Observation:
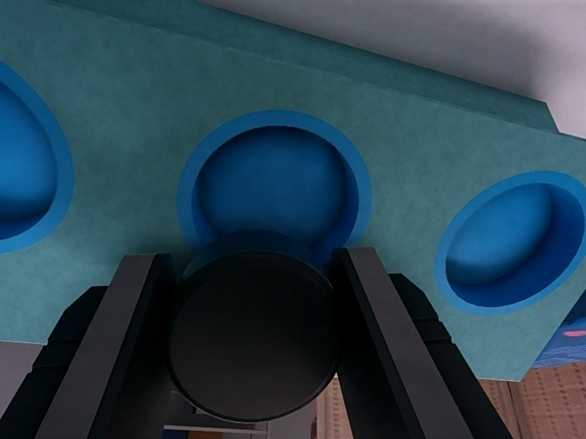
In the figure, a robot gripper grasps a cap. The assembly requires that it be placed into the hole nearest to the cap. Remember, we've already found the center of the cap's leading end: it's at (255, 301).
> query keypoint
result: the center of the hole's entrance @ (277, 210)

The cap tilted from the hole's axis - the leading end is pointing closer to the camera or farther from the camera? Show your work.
If it were straight, the cap would be seen about 39° from end-on
It's seen about 25° from end-on
Its rear end leans 39 - 25 = 14° closer to the camera, so its leading end points farther from the camera
=> Farther

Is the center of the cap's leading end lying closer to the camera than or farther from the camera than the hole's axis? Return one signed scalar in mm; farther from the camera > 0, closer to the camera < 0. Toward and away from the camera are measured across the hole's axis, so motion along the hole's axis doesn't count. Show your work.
Leading end at (255, 301), hole at (277, 210)
Gap along the axis ≈ 6.6 mm
Pushed straight in, it lands at (254, 282)
Its miss has a component of 69.5 px farther from the camera
Scale that way ≈ 4.08 px/mm
Offset = 69.5 / 4.08 = 17.0 mm
=> 17.0
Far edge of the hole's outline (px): (281, 279)
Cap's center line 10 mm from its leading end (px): (255, 326)
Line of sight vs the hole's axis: 25°
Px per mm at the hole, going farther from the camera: 4.5
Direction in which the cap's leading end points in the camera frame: [-0.11, -0.19, 0.97]
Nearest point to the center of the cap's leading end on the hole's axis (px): (280, 225)
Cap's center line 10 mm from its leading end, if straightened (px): (256, 338)
